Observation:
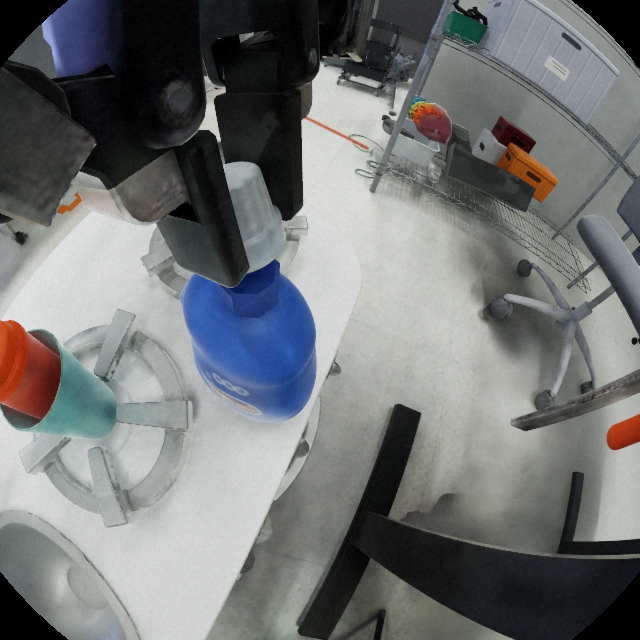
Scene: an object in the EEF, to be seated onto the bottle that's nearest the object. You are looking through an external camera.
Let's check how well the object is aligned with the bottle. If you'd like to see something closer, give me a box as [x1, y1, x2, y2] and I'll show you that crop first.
[200, 200, 340, 340]
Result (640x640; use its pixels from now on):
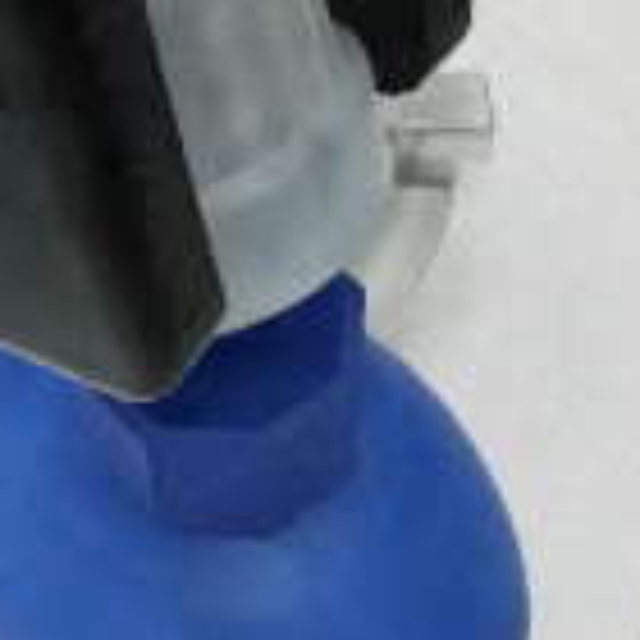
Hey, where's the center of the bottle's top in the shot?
(223, 326)
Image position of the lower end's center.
(207, 213)
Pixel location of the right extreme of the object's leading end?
(393, 169)
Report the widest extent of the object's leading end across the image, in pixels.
382 px
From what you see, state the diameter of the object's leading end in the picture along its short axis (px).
223 px
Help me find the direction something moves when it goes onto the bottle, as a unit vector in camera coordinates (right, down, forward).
[-0.18, 0.47, 0.86]
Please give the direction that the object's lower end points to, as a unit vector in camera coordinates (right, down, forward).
[0.09, 0.57, 0.82]
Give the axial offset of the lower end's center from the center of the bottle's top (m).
0.0036 m
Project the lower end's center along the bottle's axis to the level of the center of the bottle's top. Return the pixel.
(208, 250)
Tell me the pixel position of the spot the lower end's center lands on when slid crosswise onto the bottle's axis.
(221, 290)
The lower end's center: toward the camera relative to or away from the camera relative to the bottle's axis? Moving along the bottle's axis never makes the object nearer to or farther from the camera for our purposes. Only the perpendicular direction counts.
away
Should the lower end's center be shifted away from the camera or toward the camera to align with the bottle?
toward
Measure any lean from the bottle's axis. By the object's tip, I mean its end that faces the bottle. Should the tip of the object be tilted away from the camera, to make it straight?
Yes
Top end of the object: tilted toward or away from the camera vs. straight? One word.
away
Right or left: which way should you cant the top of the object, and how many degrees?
Right, 14 degrees
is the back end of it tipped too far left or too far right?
left
